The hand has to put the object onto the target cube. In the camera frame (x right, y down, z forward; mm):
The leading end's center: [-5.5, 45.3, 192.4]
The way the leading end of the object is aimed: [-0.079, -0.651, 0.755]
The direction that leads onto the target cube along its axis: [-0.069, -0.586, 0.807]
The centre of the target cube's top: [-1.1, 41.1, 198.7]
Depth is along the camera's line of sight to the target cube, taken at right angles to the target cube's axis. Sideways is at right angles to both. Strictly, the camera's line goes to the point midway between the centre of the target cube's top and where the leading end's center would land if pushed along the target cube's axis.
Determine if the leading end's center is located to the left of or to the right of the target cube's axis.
left
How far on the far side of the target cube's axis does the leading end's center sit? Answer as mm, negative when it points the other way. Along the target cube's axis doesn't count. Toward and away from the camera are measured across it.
-0.5
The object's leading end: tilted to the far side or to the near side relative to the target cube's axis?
near side
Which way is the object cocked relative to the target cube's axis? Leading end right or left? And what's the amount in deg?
0°
